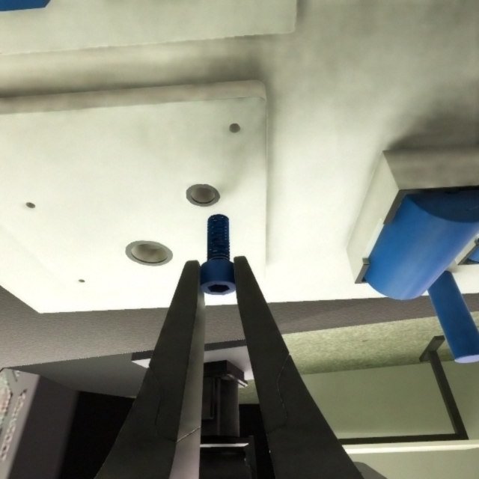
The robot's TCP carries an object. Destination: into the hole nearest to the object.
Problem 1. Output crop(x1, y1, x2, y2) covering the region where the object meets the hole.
crop(150, 180, 280, 310)
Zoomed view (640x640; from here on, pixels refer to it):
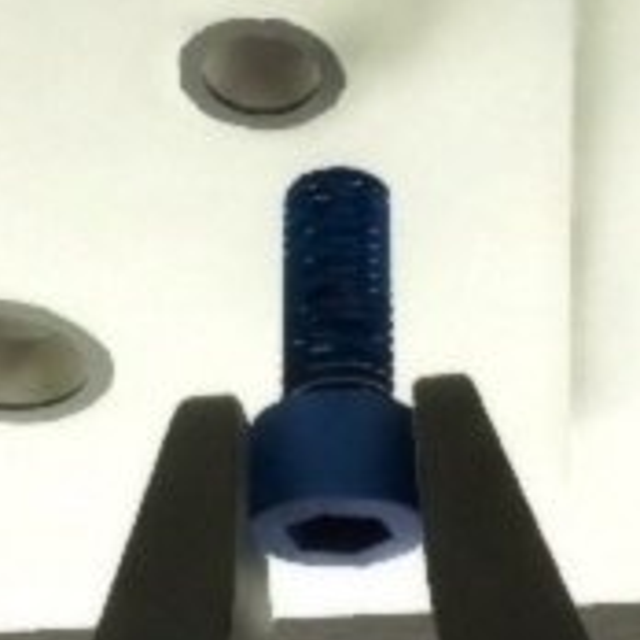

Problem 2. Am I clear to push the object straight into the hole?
Not yet. Tilt the object's back end 4 degrees toward the viewer, pivoting on its leading end. Shift the object 6.2 mm to the left and 3.3 mm toward the viewer. Then slide it straight in.

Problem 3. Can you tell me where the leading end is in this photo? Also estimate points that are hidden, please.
[336, 193]

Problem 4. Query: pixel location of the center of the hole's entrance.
[260, 76]

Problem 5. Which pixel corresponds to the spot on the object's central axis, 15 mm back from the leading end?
[337, 365]

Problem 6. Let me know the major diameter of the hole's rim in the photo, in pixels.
118

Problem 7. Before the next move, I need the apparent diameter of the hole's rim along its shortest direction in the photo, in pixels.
81

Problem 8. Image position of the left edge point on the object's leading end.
[282, 192]

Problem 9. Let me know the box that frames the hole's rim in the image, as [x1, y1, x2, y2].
[201, 34, 319, 116]

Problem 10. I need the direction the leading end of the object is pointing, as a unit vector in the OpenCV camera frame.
[-0.04, -0.85, 0.52]

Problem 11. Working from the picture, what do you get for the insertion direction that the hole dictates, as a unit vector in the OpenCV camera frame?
[-0.02, -0.81, 0.58]

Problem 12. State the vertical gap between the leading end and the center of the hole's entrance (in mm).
8.7

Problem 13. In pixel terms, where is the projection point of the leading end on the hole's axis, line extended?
[255, 162]

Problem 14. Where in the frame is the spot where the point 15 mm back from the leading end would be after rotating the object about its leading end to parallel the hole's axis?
[333, 357]

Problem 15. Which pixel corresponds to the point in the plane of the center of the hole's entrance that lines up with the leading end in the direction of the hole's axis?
[338, 109]
